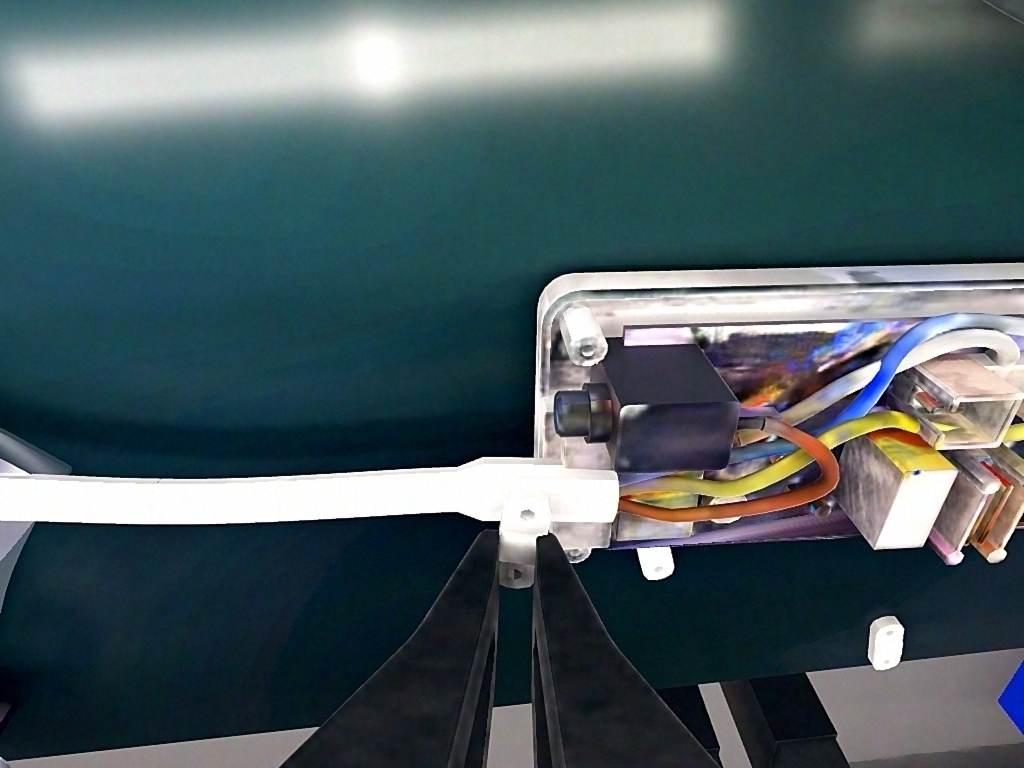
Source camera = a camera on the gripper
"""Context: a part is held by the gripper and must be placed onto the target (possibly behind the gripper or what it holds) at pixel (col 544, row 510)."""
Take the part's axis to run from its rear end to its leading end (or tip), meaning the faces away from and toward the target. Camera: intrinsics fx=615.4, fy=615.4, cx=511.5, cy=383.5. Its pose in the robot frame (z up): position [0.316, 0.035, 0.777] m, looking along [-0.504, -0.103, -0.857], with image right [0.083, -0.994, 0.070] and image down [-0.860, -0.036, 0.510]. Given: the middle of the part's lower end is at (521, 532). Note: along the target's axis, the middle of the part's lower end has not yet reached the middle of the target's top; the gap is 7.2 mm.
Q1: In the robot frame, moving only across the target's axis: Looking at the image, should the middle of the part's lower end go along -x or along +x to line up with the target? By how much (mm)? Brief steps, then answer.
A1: Move right ≈ 4.5 mm, along [0.20, -0.98, 0.00]
Move to the far side ≈ 2.5 mm, along [-0.98, -0.20, 0.00]
x: 4.5 × 0.2 + 2.5 × -0.98 = -1.6 mm
Final answer: -x, 1.6 mm
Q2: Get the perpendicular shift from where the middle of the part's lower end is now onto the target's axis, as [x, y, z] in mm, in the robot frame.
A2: [-1.5, -5.0, 0.0]
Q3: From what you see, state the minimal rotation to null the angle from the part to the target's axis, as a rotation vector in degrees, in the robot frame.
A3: [6, 1, 0]
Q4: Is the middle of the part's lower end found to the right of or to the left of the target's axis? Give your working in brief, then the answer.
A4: Leading end at (521, 532), target at (544, 510)
Gap along the axis ≈ 7.2 mm
Pushed straight on, it lands at (518, 504)
Its miss has a component of 24.9 px left
Scale that way ≈ 5.49 px/mm
Offset = 24.9 / 5.49 = 4.5 mm
Final answer: left
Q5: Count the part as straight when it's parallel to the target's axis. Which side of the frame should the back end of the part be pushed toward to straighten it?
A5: Right
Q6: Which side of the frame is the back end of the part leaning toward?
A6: Left
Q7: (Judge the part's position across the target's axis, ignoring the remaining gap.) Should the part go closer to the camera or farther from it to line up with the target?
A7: Farther
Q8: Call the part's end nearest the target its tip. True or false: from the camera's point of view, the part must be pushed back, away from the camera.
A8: True
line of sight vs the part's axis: 45 deg
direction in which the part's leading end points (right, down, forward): [0.04, -0.52, 0.85]
